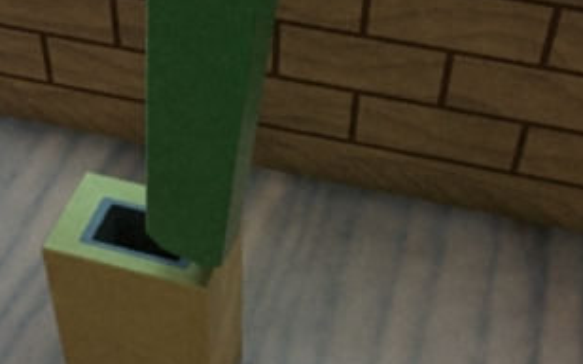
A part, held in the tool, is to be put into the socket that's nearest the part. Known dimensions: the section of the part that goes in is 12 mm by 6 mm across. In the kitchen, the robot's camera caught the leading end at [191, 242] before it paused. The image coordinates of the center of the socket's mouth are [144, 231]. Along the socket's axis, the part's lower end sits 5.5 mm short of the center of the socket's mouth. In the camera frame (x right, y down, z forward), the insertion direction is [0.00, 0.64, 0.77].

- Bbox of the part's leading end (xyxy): [150, 211, 231, 273]
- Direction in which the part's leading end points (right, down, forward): [-0.08, 0.45, 0.89]
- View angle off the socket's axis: 42 deg
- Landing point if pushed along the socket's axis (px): [192, 266]
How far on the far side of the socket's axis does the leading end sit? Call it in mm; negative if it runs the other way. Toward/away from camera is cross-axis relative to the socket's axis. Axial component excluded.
-8
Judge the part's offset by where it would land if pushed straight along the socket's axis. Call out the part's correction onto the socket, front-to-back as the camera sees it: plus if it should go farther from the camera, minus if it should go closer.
+8 mm
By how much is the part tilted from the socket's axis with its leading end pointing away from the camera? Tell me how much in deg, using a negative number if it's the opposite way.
+13
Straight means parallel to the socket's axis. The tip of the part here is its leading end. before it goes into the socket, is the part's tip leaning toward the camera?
no
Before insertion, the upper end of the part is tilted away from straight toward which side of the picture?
Right
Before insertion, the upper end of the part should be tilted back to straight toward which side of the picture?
Left
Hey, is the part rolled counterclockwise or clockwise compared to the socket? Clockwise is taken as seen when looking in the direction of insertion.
Clockwise
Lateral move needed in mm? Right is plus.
-7 mm
